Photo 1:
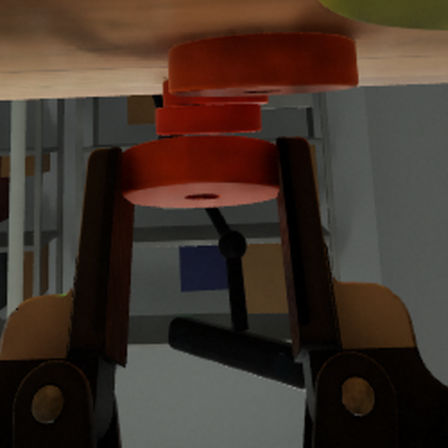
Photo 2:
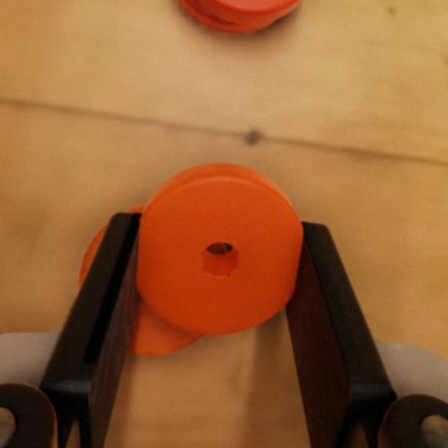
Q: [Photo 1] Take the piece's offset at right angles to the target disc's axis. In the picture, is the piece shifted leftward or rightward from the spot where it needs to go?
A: It's shifted leftward.
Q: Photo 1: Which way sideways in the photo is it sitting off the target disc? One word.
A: left
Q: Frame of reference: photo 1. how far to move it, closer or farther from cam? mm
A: closer, 14.2 mm
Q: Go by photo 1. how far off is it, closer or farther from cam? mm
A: farther, 14.2 mm
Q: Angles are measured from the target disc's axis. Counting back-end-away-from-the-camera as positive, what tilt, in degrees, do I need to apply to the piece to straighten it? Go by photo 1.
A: 15 degrees
